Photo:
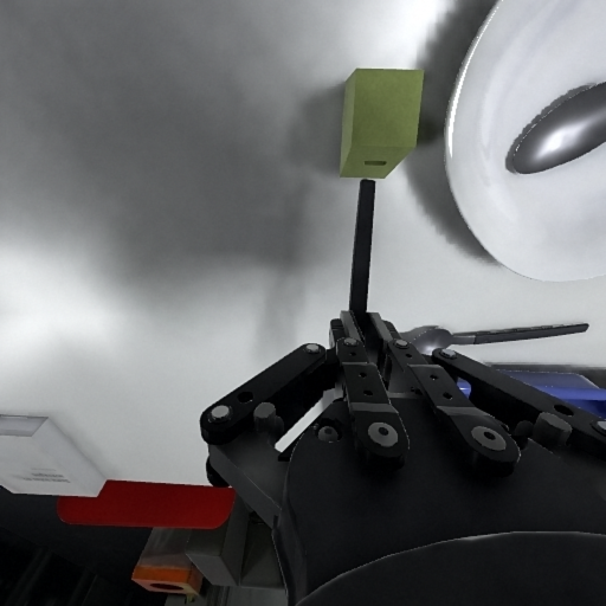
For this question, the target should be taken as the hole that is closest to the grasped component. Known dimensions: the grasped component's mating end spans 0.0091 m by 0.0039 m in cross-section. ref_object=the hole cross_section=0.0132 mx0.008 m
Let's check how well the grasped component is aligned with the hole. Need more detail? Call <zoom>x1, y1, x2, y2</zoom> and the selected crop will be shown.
<zoom>300, 120, 420, 240</zoom>
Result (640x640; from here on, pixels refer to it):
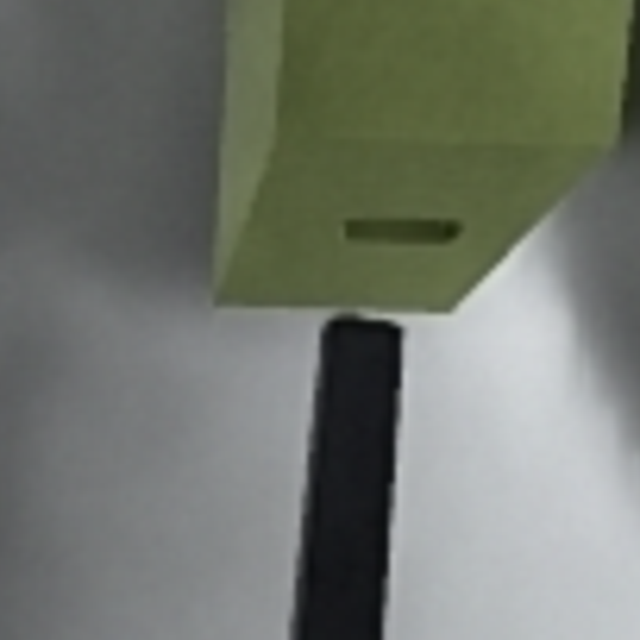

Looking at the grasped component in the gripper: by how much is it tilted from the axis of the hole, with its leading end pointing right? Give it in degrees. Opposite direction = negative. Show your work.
Leading end at [364, 317]
20 mm back along its center line: [347, 515]
If it were straight, that would be at [348, 515]
The difference has a component of 0.9 px left
At about 9.48 px/mm, that's 0.9 / 9.48 = 0.1 mm
Its tail end leans asin(0.1 / 20) = 0° that way
So: 0

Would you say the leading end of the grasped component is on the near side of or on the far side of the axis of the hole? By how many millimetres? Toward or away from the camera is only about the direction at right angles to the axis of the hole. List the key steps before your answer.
Leading end at [364, 317], hole at [400, 230]
Gap along the axis ≈ 11.8 mm
Pushed straight in, it lands at [374, 196]
Its miss has a component of 35.2 px to the near side
Scale that way ≈ 3.22 px/mm
Offset = 35.2 / 3.22 = 10.9 mm
So: Near side, 10.9 mm
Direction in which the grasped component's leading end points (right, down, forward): [0.04, -0.98, -0.19]
